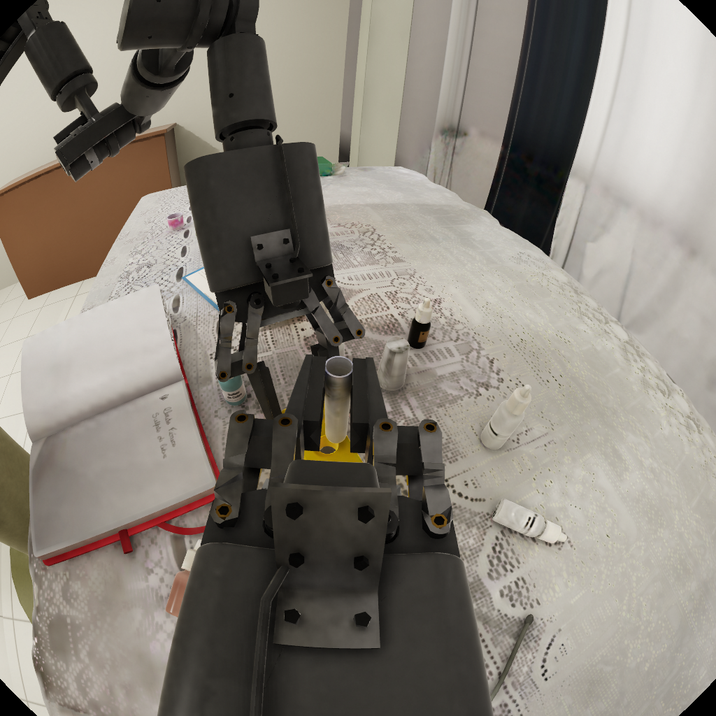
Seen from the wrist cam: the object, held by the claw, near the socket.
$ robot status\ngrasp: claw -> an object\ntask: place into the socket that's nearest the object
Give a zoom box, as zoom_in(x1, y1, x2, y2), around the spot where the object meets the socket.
zoom_in(280, 370, 390, 480)
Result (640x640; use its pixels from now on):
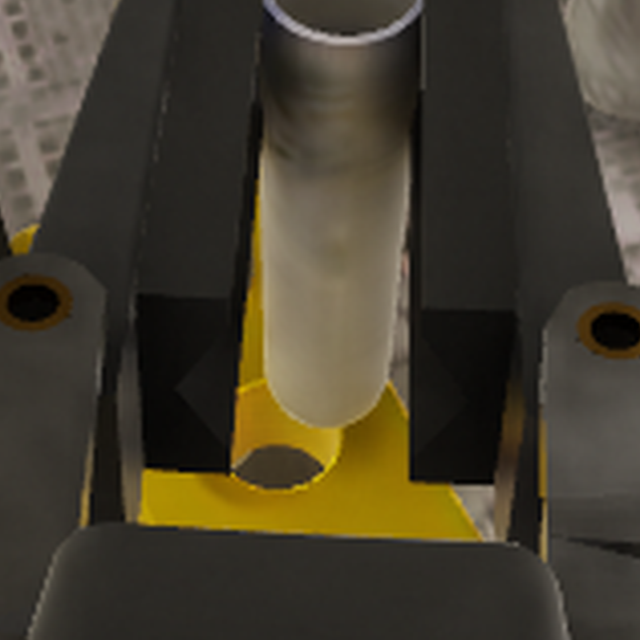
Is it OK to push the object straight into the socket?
Not yet. Move the object 6.2 mm left and 3.2 mm closer to the camera. Then guide it straight in.
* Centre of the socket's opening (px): (276, 434)
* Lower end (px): (325, 390)
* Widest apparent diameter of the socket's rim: 123 px
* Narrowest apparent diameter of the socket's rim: 106 px
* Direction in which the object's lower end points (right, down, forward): [-0.08, 0.71, 0.70]
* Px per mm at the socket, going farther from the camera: 6.7
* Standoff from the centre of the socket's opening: 6.3 mm
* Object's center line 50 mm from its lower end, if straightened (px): (335, 155)
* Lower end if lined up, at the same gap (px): (276, 410)
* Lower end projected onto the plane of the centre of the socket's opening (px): (324, 414)
